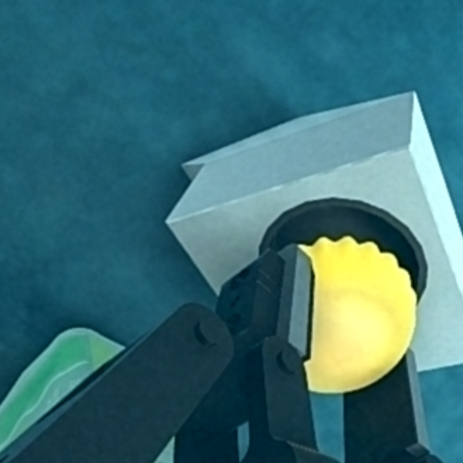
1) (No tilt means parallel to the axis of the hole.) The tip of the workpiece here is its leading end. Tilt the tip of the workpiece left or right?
Right
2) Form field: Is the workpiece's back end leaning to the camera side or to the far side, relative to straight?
The back end leans 11° to the camera side.
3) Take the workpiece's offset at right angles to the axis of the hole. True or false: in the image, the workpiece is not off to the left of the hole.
False
